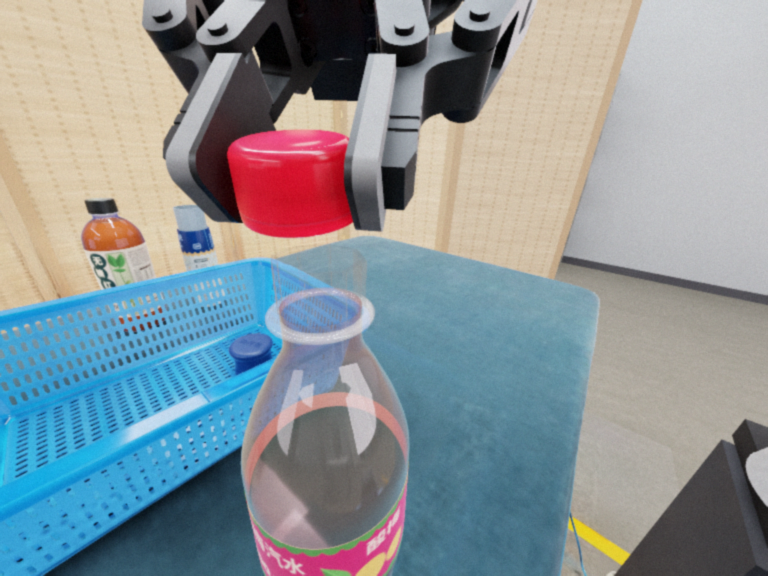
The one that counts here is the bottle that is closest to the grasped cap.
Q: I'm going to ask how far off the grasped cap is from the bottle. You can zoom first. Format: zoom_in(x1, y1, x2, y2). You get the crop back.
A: zoom_in(210, 130, 410, 330)
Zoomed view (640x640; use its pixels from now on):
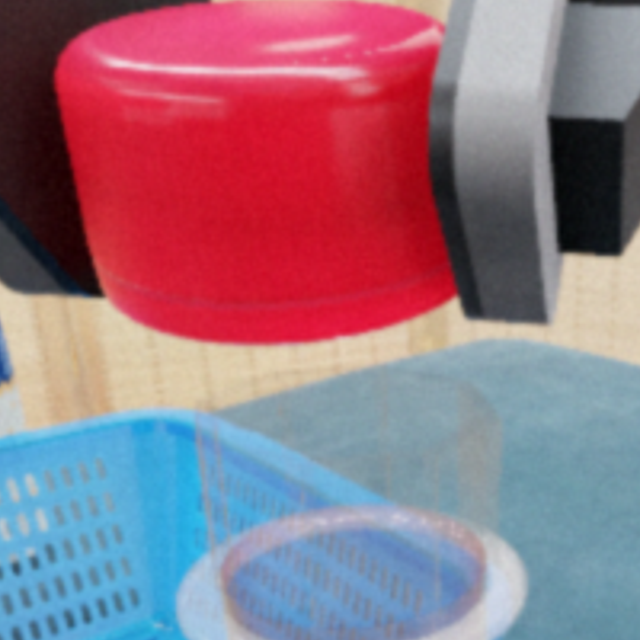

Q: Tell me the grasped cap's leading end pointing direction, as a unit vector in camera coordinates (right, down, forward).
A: [-0.01, 0.79, 0.62]

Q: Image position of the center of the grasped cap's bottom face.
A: (303, 259)

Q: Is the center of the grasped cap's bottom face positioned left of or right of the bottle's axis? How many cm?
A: left, 0.29 cm

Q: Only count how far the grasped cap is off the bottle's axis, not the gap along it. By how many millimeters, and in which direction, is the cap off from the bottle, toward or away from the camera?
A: 5.5 mm away from the camera

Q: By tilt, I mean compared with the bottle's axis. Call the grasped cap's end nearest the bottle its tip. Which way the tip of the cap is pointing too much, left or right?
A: It points too much to the right.

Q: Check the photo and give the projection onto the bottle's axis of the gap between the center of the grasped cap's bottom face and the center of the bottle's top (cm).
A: 1.16 cm

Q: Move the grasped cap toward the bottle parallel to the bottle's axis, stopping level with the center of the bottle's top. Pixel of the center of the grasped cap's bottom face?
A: (313, 390)

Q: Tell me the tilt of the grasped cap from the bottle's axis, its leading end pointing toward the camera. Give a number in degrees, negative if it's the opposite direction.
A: -12

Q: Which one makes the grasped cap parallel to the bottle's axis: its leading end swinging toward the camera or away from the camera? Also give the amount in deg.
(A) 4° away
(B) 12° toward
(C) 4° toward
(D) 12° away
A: B

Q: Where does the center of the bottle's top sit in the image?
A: (348, 408)

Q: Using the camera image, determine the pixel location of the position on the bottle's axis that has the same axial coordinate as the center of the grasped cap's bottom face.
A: (340, 272)

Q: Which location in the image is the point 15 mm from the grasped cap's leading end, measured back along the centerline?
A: (270, 69)

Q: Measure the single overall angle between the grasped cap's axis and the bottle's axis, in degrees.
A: 13°
